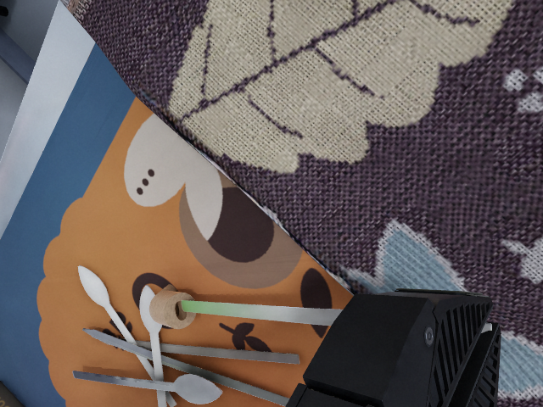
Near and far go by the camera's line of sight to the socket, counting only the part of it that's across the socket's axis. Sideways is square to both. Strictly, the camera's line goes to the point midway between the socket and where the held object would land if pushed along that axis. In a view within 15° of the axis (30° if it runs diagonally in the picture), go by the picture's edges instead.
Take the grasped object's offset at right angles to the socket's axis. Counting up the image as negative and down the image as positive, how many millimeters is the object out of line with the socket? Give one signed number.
-4 mm

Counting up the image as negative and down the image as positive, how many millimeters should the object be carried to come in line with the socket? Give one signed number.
+4 mm

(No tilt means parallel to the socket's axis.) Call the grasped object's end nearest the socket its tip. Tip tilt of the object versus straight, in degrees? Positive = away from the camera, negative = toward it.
-10°

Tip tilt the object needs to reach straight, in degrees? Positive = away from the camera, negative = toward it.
+10°

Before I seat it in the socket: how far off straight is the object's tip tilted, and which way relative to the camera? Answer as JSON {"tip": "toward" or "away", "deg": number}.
{"tip": "toward", "deg": 10}

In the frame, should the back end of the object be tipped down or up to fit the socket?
down

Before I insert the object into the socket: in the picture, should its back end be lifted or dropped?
Dropped

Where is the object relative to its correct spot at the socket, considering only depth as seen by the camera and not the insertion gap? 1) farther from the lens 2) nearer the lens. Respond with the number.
2

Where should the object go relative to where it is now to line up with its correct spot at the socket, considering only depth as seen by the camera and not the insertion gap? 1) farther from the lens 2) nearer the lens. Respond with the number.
1

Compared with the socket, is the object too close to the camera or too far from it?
Too close
